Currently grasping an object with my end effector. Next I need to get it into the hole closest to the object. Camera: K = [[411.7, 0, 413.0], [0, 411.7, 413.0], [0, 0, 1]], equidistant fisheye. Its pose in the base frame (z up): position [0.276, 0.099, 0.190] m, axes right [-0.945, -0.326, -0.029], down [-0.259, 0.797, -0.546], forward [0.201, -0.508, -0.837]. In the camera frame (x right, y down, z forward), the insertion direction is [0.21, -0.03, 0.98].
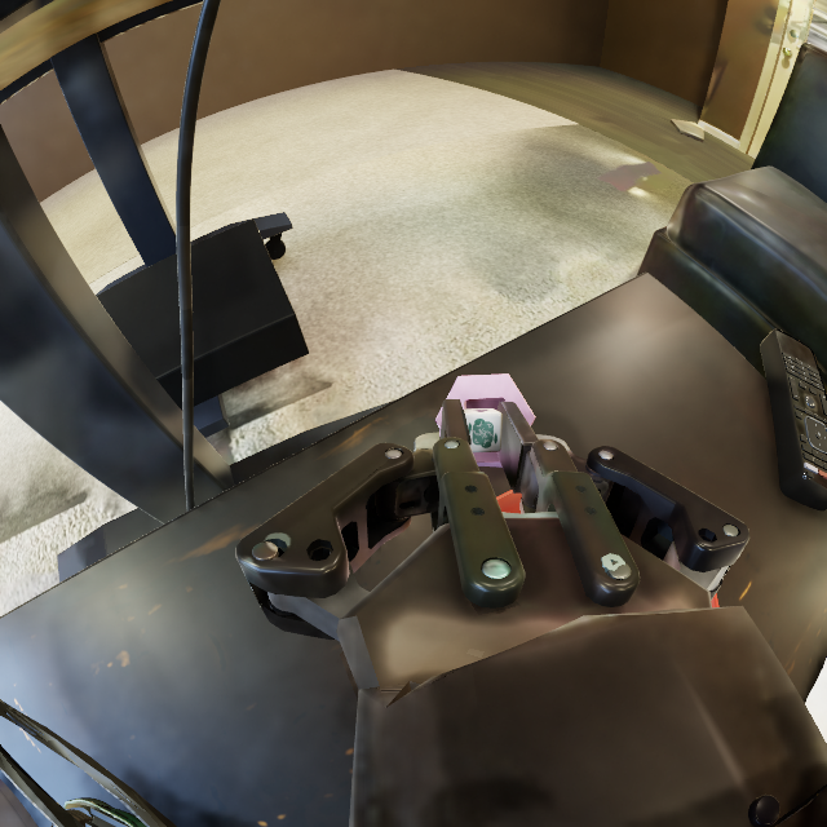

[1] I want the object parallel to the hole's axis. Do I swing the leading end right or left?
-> right
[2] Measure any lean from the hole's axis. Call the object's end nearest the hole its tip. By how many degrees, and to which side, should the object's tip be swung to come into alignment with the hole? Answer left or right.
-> 13 degrees, right
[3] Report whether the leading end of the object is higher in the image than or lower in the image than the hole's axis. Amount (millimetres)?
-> lower, 3.3 mm
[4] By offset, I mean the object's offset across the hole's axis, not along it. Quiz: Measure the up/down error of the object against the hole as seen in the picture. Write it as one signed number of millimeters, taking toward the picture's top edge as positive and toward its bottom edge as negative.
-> -3.3 mm
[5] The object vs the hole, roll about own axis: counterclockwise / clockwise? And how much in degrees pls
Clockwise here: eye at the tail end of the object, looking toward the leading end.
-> clockwise, 3°
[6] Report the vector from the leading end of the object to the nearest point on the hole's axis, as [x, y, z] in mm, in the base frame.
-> [-2.7, -3.3, 2.4]
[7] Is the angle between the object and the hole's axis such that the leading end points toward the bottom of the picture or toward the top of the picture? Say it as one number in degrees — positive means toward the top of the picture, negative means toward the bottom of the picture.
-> +6
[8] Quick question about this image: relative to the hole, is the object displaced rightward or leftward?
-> It's displaced leftward.
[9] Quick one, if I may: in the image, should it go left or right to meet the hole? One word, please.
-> right
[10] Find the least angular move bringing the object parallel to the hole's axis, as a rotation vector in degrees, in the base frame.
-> [3, 11, -8]
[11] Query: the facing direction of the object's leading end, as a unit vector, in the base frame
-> [0.24, -0.61, -0.76]
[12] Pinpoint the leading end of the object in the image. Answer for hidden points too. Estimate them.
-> [475, 426]
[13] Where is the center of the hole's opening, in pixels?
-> [484, 418]
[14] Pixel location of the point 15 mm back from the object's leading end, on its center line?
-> [481, 433]
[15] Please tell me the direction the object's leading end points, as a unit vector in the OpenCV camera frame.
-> [-0.01, -0.13, 0.99]
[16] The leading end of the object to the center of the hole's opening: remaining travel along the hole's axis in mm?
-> Hard to tell when looking along the axis: about 0 to 14 mm. A look from the side would help.
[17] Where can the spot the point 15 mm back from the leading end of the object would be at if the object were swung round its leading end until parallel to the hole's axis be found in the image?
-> [473, 429]
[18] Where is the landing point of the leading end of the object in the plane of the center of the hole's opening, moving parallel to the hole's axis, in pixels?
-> [476, 426]
